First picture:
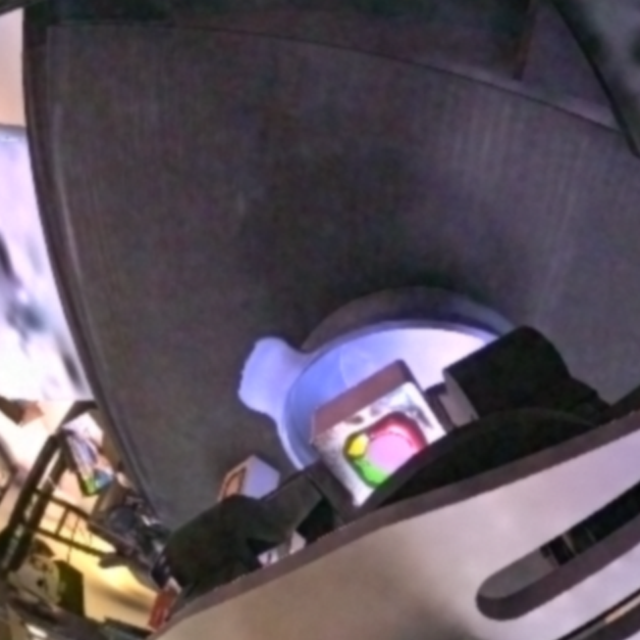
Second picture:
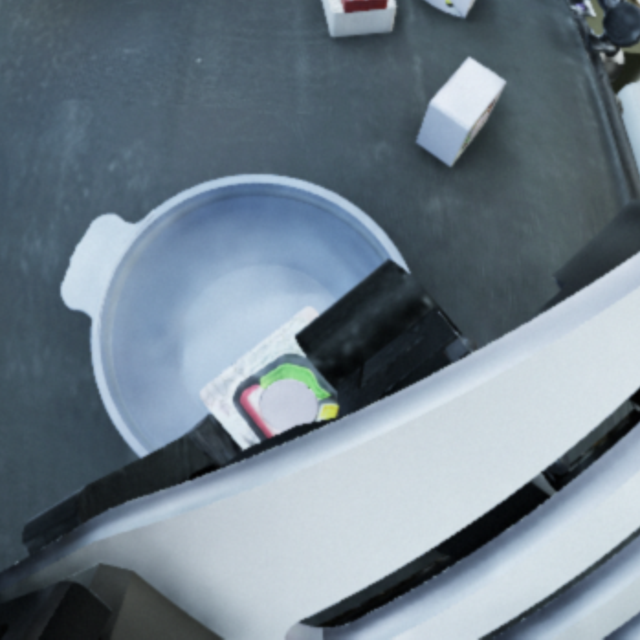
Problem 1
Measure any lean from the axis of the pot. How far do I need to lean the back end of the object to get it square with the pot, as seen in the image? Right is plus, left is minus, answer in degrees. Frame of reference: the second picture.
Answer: 5.6°
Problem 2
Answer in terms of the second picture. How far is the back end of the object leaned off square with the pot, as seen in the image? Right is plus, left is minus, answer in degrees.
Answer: -5.6°
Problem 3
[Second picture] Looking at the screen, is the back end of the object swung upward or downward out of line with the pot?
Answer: downward
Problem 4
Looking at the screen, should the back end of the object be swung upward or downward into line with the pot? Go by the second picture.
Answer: upward
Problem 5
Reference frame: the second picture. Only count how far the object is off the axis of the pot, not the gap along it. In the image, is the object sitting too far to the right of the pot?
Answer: Yes
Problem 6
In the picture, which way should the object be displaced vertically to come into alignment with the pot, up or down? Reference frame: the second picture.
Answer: Up
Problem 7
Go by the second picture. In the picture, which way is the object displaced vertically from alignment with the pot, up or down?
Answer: Down
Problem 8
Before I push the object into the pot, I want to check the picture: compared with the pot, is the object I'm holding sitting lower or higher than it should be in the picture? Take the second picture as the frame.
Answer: lower
